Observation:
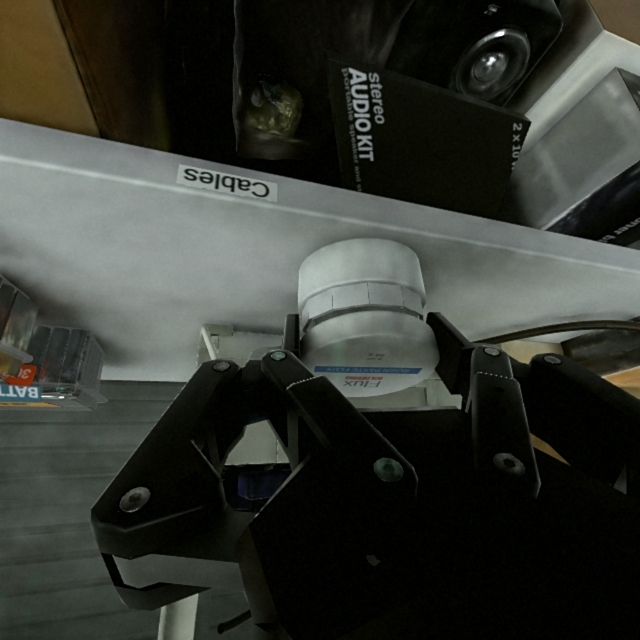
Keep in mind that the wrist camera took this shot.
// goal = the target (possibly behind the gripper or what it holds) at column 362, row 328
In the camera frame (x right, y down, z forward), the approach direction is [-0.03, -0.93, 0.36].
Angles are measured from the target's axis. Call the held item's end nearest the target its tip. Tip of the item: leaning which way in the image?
Left

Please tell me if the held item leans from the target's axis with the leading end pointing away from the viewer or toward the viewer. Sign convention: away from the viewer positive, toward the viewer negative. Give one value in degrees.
12

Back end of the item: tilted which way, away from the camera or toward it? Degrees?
Toward the camera, 12°

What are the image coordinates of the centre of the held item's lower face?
[364, 347]

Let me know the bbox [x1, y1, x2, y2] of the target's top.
[303, 304, 424, 345]

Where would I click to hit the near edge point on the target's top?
[360, 304]

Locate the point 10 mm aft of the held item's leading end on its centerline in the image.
[367, 367]

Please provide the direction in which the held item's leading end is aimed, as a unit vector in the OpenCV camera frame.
[-0.04, -0.83, 0.55]

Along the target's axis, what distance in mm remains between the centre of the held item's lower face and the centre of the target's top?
8.9 mm

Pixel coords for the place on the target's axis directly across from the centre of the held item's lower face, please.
[364, 346]

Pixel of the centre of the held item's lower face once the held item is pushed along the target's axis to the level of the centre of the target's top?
[363, 330]

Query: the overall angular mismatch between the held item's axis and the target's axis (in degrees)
12
